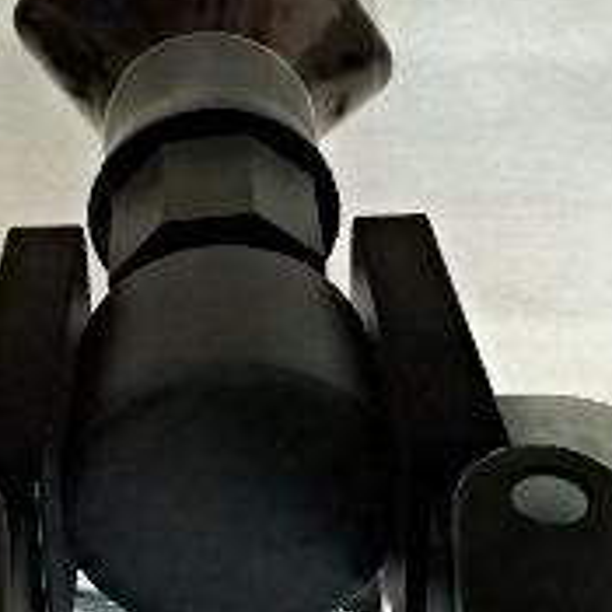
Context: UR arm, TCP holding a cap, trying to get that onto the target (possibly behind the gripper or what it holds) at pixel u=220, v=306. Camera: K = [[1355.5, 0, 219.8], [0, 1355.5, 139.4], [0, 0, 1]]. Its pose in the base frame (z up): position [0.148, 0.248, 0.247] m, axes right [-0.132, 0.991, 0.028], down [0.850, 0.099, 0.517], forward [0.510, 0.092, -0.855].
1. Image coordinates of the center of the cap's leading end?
(225, 375)
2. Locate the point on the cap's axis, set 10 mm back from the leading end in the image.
(228, 447)
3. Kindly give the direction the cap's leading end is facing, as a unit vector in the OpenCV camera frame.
[-0.02, -0.44, 0.90]
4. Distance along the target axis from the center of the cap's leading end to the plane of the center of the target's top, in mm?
10.1 mm
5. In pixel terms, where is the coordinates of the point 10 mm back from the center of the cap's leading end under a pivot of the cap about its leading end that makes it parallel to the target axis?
(229, 455)
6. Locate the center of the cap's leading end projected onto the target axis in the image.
(223, 376)
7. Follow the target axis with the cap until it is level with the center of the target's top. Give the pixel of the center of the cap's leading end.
(222, 304)
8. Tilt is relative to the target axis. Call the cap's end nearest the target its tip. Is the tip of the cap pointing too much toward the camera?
No
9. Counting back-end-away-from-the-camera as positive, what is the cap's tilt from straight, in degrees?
-5 degrees
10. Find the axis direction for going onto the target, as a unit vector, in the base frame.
[0.00, 0.00, -1.00]
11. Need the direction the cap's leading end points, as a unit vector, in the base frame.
[0.09, 0.02, -1.00]
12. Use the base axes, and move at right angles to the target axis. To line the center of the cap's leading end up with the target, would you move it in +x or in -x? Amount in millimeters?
0.2 mm +x
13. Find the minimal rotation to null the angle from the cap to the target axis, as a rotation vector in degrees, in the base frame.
[-1, 5, 0]
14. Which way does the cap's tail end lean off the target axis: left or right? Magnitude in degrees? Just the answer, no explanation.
0°
